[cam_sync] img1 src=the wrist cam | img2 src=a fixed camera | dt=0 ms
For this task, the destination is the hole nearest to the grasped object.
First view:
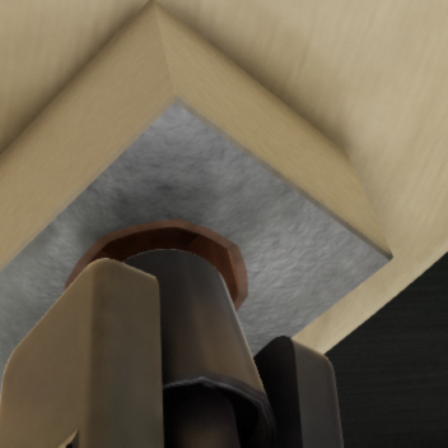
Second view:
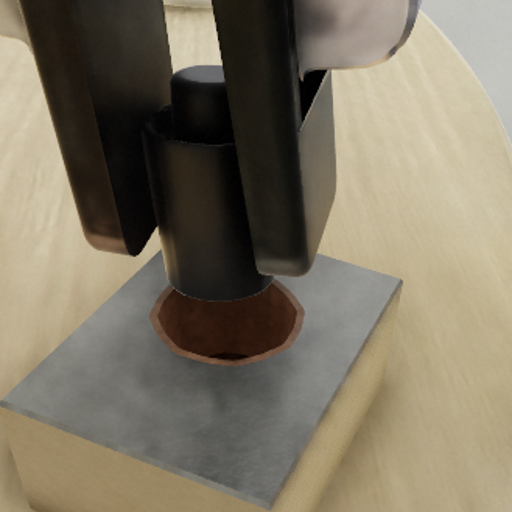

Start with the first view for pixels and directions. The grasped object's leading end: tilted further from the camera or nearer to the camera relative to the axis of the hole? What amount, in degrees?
6.6 degrees further
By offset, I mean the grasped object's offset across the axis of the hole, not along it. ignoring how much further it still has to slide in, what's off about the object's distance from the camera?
it's too close
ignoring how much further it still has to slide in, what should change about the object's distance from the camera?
make it farther
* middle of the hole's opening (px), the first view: [158, 290]
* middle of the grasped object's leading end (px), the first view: [161, 302]
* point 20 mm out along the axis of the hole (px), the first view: [179, 420]
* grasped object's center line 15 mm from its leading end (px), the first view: [177, 391]
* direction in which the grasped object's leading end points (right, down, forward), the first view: [-0.14, -0.55, 0.83]
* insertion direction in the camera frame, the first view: [-0.15, -0.64, 0.76]
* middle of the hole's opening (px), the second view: [228, 313]
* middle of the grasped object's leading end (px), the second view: [221, 274]
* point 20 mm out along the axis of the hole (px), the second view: [227, 194]
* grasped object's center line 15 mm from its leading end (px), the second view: [215, 177]
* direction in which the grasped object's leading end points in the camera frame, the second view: [-0.05, 0.78, 0.62]
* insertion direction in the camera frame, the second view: [-0.10, 0.71, 0.70]
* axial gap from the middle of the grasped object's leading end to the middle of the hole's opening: 5.1 mm
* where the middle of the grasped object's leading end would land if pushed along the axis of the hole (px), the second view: [222, 301]
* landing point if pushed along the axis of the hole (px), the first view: [156, 272]
